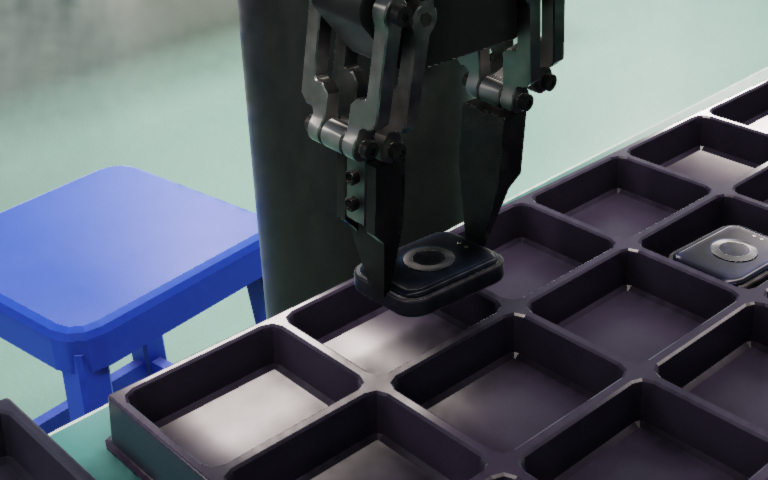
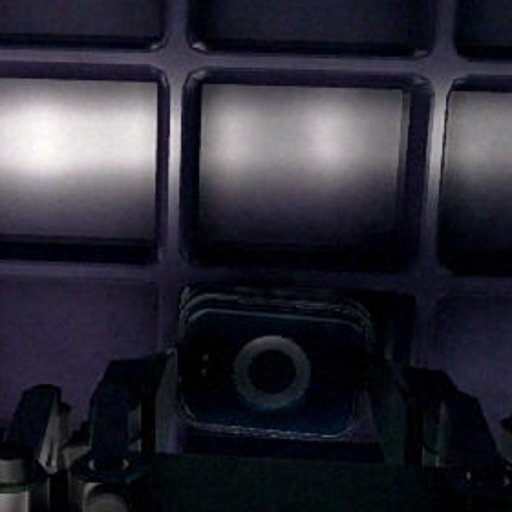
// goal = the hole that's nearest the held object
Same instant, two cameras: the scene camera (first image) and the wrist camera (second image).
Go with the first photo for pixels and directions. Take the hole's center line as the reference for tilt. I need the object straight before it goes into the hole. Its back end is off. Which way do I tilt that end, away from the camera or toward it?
Toward the camera.
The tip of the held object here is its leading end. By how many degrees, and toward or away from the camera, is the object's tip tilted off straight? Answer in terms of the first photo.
2 degrees, toward the camera.
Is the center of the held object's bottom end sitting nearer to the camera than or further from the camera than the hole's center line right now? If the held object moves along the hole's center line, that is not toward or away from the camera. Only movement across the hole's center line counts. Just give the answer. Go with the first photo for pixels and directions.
Nearer
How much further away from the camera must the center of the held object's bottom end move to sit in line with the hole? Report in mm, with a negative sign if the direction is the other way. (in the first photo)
3.4
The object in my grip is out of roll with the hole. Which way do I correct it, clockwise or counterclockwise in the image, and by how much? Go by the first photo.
Counterclockwise, by 3°.
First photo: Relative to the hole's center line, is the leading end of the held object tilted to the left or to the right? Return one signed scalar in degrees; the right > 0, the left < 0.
1
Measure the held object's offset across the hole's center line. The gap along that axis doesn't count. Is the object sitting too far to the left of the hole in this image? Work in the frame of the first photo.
No
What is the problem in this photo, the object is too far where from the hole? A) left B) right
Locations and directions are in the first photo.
B
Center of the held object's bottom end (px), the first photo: (429, 282)
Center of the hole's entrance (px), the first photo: (394, 311)
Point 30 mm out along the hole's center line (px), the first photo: (392, 244)
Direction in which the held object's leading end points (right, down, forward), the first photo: [0.04, 0.89, 0.44]
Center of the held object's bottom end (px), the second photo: (270, 357)
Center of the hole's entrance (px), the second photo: (293, 380)
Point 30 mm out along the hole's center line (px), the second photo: (302, 422)
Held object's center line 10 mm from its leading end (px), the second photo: (271, 371)
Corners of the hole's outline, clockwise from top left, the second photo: (178, 281), (418, 290), (404, 475), (173, 466)
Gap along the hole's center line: 15.0 mm
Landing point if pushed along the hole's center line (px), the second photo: (267, 339)
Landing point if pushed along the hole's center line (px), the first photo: (430, 315)
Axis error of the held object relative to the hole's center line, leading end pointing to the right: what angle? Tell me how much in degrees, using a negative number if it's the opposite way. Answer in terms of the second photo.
1
